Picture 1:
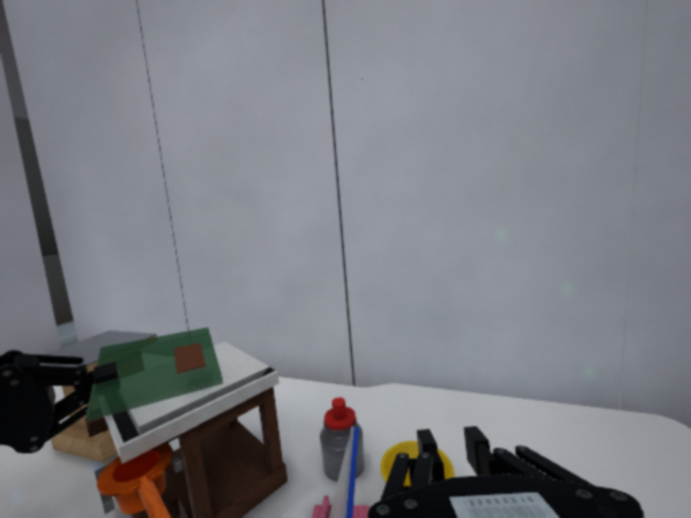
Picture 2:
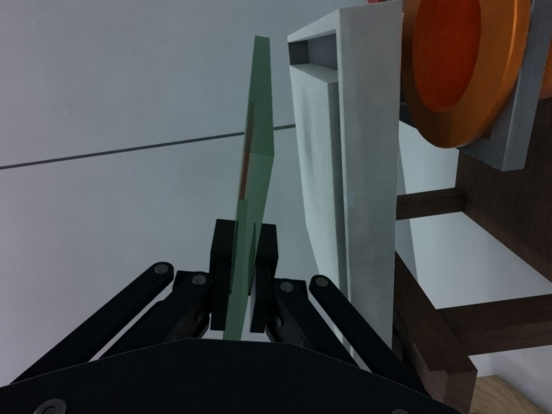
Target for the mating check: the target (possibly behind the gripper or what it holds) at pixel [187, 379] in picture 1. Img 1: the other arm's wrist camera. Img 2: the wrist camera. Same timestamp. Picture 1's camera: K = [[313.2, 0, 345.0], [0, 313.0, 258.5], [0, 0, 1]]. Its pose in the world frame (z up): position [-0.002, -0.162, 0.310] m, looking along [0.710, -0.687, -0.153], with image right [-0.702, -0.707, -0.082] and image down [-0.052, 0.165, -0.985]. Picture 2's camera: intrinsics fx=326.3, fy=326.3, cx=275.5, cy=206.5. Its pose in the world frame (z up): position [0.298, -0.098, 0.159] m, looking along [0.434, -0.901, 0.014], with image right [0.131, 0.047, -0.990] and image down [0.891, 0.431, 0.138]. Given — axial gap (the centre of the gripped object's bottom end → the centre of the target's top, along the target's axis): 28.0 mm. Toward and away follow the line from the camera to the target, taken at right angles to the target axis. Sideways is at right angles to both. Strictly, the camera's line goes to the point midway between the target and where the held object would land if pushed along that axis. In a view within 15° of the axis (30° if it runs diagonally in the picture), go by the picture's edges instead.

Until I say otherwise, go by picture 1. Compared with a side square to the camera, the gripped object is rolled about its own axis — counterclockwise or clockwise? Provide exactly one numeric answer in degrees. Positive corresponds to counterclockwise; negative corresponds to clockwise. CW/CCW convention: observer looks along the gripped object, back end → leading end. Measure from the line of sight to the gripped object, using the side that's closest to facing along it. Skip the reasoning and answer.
-3
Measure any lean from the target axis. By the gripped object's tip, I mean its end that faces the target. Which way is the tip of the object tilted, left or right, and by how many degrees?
Left, 2 degrees
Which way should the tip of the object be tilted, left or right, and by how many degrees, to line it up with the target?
Right, 2 degrees
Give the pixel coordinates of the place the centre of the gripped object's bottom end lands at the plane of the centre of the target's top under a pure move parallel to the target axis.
(164, 393)
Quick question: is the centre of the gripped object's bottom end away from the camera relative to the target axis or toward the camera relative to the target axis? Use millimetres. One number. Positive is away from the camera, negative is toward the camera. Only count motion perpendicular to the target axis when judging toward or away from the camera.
-16
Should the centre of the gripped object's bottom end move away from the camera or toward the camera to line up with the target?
away
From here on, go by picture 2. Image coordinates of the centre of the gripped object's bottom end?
(255, 185)
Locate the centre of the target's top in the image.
(312, 178)
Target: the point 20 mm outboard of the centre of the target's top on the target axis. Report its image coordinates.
(274, 184)
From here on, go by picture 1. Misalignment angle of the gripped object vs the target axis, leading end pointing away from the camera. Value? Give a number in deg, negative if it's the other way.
16
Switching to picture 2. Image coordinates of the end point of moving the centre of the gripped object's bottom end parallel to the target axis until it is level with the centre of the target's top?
(319, 176)
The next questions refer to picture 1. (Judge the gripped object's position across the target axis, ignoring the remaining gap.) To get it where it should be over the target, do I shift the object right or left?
right
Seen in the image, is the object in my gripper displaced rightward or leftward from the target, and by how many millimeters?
Leftward, 22 mm
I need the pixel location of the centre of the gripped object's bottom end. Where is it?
(160, 367)
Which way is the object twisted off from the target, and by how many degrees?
Clockwise, 15°
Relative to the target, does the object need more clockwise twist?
No.
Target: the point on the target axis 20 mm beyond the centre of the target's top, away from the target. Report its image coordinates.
(184, 362)
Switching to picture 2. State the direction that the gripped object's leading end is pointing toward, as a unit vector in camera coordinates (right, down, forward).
[0.99, 0.11, 0.12]
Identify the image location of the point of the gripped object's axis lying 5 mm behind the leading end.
(243, 184)
